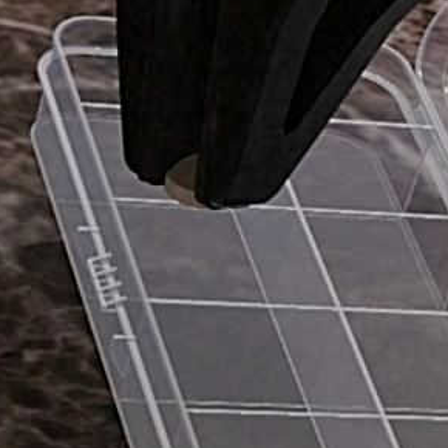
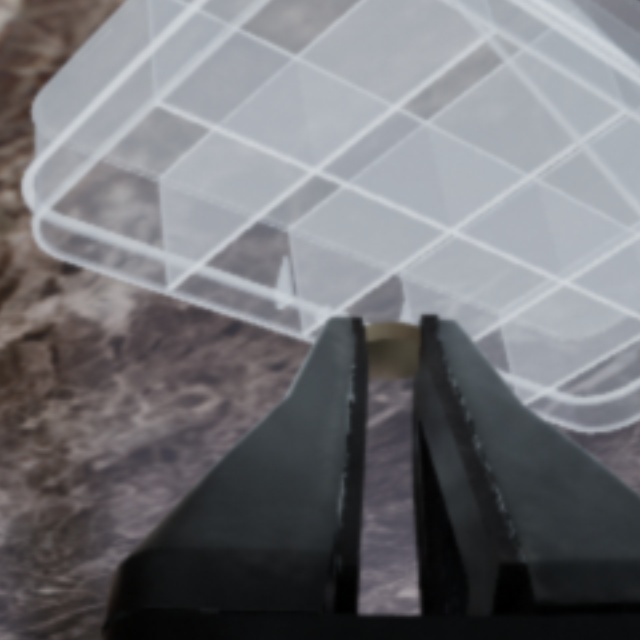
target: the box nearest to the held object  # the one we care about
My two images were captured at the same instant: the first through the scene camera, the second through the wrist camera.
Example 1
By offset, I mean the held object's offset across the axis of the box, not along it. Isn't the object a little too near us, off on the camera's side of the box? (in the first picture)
No
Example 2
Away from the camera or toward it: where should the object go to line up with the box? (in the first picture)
Toward it
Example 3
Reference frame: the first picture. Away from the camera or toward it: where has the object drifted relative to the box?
Away from it
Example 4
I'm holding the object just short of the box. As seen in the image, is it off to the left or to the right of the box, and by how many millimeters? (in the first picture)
To the left, 5.7 mm
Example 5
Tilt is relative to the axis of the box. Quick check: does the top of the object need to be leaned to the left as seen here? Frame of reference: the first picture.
No.
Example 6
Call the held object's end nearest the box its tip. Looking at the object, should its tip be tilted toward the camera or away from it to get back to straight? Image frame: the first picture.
away
